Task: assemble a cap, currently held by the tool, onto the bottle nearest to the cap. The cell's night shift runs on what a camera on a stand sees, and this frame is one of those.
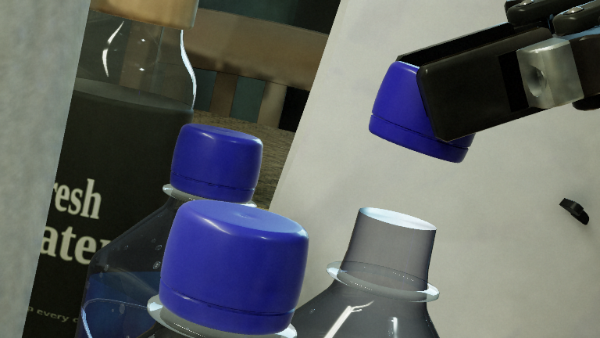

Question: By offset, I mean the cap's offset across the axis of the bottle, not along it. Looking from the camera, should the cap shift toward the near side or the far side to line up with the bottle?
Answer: Near side
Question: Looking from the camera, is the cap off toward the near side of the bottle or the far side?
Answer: Far side
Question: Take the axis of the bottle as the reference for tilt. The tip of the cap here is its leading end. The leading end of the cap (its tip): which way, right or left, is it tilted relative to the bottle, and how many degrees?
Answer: Left, 6°
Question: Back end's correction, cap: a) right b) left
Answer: b
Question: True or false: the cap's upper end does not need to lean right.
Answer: true
